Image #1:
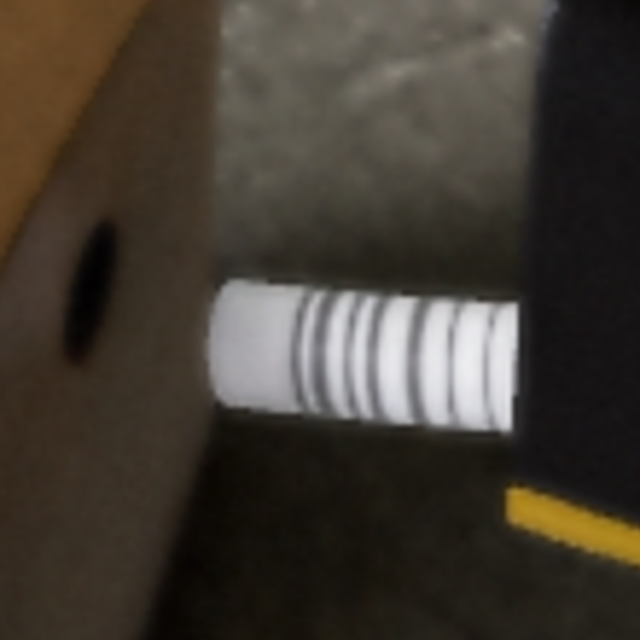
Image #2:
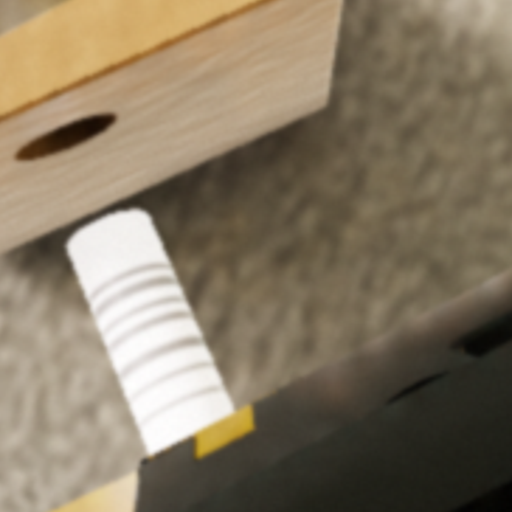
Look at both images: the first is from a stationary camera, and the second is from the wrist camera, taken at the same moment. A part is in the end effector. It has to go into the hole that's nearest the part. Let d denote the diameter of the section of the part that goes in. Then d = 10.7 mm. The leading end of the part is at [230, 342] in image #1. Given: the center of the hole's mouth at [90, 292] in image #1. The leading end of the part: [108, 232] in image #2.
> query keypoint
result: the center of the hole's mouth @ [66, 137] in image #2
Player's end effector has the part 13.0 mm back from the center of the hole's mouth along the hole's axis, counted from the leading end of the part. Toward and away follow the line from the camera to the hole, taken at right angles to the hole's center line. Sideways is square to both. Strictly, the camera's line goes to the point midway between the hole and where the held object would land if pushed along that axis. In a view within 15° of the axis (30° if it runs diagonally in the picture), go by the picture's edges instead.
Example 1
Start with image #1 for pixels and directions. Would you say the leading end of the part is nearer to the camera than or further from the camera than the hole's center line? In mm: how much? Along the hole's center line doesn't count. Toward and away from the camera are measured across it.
0.6 mm further
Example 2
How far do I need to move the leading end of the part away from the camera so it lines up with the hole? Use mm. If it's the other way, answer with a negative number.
-0.6
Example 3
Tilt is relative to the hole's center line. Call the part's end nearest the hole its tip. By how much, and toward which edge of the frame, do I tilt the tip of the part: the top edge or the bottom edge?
10° toward the top edge
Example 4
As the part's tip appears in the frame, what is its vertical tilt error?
Tip tilted down
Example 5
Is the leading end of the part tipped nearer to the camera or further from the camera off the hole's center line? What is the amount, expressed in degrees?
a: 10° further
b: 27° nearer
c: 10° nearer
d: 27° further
a
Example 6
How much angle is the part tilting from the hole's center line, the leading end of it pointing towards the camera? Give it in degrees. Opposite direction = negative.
-10
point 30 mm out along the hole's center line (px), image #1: [420, 389]
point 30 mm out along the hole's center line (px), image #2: [162, 359]
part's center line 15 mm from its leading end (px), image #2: [154, 340]
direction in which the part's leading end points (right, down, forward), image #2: [-0.42, -0.84, 0.35]
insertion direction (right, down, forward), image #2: [-0.41, -0.90, 0.12]
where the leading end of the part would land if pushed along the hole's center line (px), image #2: [67, 138]
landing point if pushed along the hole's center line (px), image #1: [91, 298]
